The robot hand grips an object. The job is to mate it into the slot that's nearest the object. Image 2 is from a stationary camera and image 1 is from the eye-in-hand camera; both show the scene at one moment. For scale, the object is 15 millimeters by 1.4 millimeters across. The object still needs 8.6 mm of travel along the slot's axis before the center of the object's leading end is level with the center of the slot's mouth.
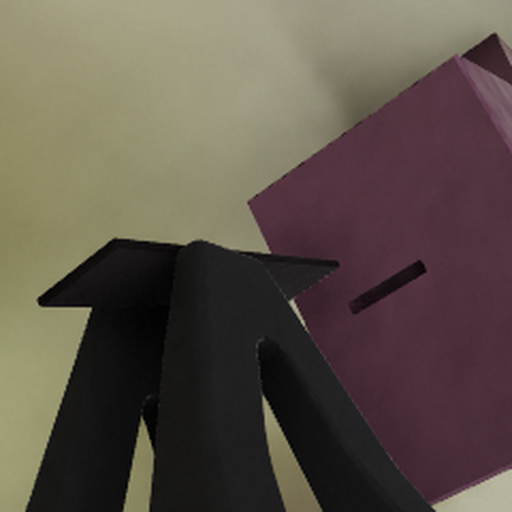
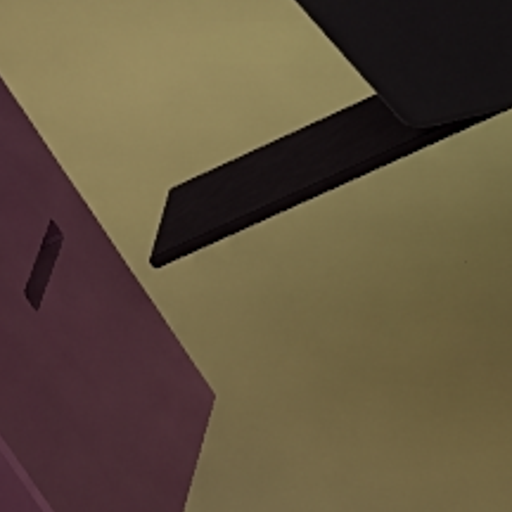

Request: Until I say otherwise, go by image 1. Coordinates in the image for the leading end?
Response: (306, 285)

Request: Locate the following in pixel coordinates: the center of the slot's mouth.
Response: (386, 287)

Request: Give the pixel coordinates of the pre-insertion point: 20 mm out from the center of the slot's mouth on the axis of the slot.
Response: (333, 287)

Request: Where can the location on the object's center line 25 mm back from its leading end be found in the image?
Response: (225, 281)

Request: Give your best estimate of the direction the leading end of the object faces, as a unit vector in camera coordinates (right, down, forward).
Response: [0.55, 0.11, 0.83]

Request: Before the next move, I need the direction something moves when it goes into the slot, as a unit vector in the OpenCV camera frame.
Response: [0.55, 0.08, 0.83]

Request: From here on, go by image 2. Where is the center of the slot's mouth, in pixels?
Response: (44, 264)

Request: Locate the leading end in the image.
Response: (160, 229)

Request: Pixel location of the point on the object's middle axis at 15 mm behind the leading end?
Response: (288, 171)

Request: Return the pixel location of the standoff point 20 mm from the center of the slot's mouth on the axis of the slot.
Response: (213, 181)

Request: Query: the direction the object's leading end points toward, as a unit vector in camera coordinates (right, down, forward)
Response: [-0.85, 0.39, 0.36]

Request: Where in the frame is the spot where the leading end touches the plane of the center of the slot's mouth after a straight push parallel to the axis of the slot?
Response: (90, 263)

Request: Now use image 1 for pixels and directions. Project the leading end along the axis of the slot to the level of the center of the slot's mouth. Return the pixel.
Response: (329, 285)

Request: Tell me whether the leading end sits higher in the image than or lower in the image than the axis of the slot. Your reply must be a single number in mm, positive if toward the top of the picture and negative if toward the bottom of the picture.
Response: 0.4

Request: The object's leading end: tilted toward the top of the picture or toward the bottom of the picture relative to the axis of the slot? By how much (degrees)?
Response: 1° down

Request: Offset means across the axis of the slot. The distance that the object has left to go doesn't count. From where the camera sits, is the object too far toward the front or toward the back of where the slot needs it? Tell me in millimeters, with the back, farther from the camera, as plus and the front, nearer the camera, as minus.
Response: +11.1 mm

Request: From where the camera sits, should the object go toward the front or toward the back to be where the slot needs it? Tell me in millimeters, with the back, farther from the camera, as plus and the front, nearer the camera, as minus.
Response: -11.1 mm

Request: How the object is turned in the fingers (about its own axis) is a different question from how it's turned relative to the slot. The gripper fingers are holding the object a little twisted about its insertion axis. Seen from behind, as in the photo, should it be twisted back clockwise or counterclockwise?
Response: Clockwise
